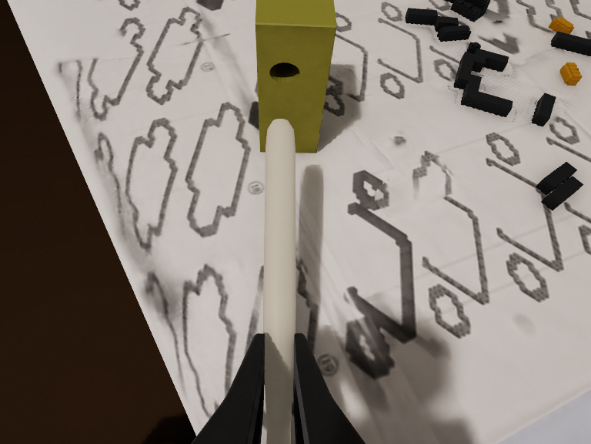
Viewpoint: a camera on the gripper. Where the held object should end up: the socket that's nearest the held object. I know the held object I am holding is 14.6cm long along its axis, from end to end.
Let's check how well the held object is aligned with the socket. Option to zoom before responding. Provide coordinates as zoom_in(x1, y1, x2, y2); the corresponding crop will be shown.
zoom_in(150, 0, 400, 250)
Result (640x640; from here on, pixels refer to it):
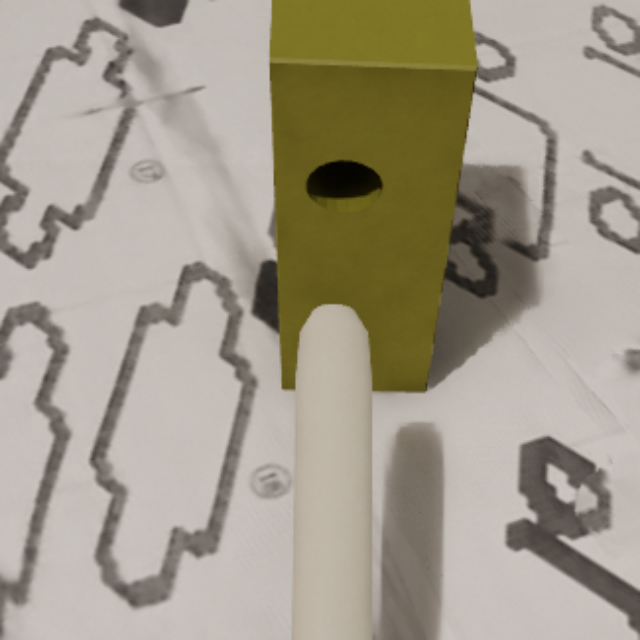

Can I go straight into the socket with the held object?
No. Tilt the held object's tail end 13 deg closer to the camera, pivoting on its leading end. Shift the held object 0.0020 m right and 0.0017 m closer to the camera. Then slide it straight in.
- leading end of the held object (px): (334, 312)
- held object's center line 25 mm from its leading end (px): (333, 453)
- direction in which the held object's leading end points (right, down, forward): [-0.01, -0.96, 0.28]
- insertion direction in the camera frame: [-0.02, -0.87, 0.49]
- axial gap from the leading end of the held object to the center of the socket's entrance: 0.0282 m
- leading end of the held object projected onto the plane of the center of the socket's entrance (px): (333, 195)
